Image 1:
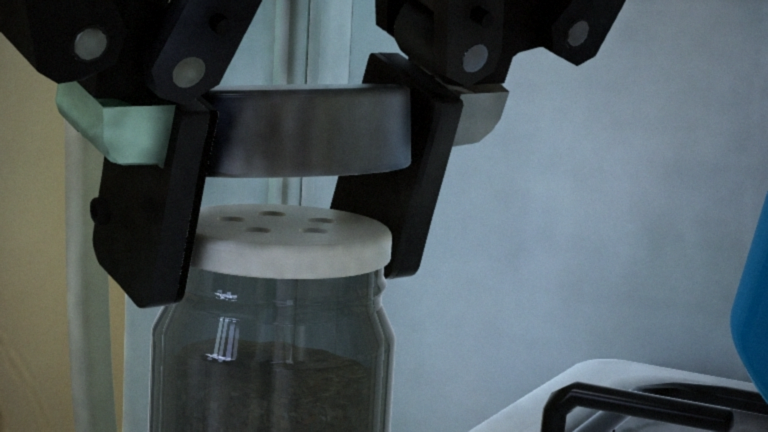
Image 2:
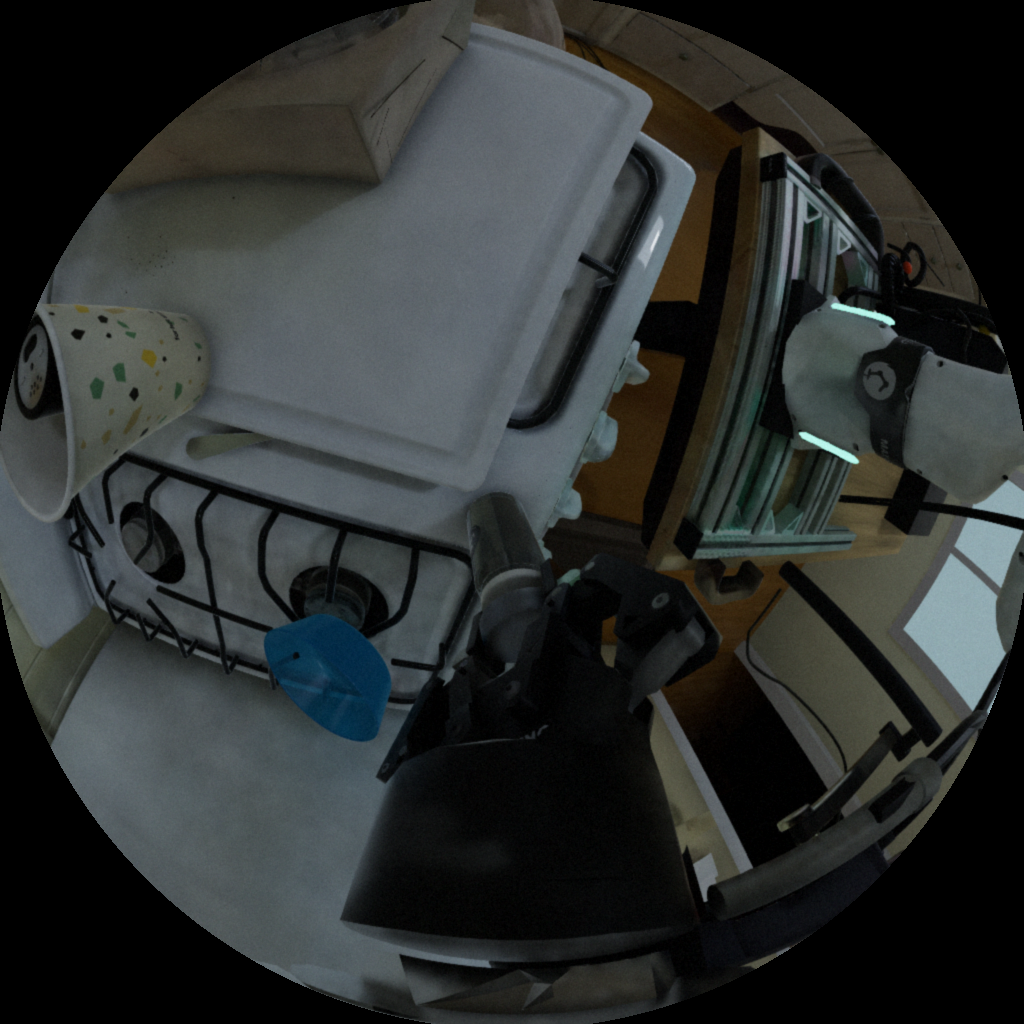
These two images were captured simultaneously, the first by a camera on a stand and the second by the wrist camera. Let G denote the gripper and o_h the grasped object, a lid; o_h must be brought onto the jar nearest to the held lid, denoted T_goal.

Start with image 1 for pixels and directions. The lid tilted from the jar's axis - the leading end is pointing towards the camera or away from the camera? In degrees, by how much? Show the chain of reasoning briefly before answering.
Leading end at (284, 168)
10 mm back along its center line: (283, 110)
If it were straight, that would be at (287, 110)
The difference has a component of 0.6 px away from the camera
At about 0.7 px/mm, that's 0.6 / 0.7 = 0.9 mm
Its rear end leans asin(0.9 / 10) = 5° that way, so its leading end points towards the camera
Answer: Towards, 5°

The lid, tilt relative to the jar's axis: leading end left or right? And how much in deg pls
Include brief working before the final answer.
Leading end at (284, 168)
10 mm back along its center line: (283, 110)
If it were straight, that would be at (287, 110)
The difference has a component of 3.7 px left
At about 5.85 px/mm, that's 3.7 / 5.85 = 0.6 mm
Its rear end leans asin(0.6 / 10) = 3° that way, so its leading end points right
Answer: Right, 3°

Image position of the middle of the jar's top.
(279, 222)

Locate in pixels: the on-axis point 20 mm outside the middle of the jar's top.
(284, 107)

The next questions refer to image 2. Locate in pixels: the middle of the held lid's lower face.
(521, 617)

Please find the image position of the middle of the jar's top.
(519, 604)

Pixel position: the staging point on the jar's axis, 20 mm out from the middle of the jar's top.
(526, 631)

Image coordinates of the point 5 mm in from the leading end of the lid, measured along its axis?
(524, 624)

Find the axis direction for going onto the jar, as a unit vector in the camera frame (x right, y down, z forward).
[-0.17, -0.48, 0.86]

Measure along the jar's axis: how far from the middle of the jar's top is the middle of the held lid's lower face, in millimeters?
9.5 mm

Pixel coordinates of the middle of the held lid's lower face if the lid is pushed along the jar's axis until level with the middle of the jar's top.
(518, 604)

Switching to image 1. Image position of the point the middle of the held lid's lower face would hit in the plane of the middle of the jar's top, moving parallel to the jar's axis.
(282, 222)
